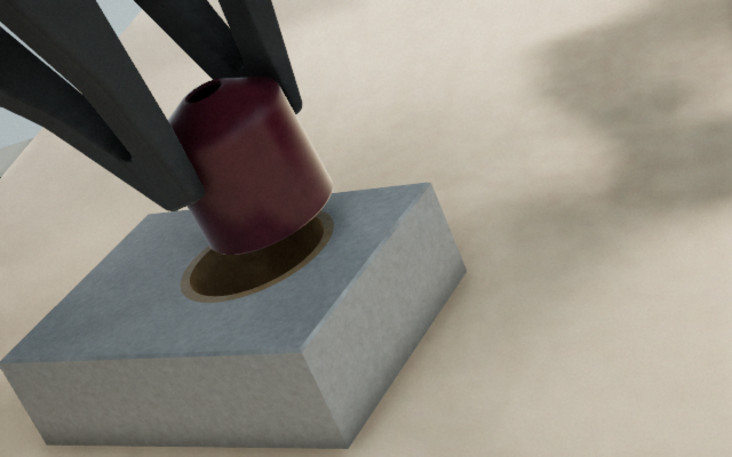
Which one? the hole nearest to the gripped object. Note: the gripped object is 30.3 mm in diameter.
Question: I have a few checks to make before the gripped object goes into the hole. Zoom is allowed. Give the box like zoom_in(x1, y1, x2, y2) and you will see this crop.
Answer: zoom_in(110, 20, 410, 320)
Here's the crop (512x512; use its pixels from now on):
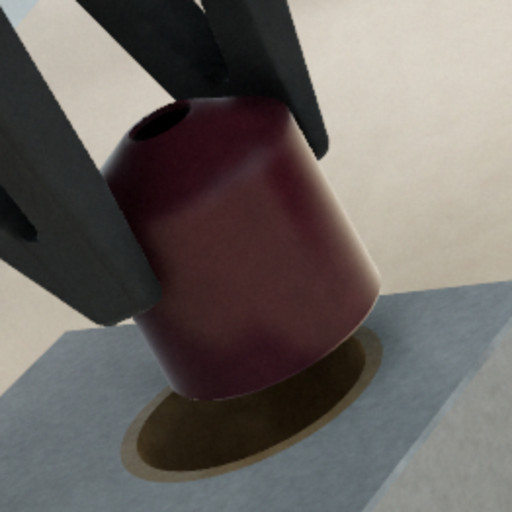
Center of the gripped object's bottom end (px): (274, 329)
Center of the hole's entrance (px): (250, 398)
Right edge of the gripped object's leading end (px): (378, 272)
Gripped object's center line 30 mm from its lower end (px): (166, 133)
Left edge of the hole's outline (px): (137, 452)
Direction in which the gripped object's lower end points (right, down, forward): [0.41, 0.79, 0.45]
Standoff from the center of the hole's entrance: 6 mm
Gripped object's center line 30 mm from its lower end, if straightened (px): (179, 124)
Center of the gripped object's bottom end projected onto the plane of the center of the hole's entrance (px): (293, 368)
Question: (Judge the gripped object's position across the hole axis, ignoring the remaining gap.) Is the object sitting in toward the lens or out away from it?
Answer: out
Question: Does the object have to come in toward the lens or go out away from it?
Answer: in
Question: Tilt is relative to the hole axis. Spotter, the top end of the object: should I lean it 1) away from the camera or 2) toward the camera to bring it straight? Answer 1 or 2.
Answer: 1
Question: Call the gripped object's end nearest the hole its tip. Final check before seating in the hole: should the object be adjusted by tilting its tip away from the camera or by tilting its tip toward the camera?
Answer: It should be adjusted by tilting its tip 2° toward the camera.
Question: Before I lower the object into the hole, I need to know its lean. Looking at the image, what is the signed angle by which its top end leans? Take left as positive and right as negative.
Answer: 4°
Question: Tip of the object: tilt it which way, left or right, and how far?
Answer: 4° to the left
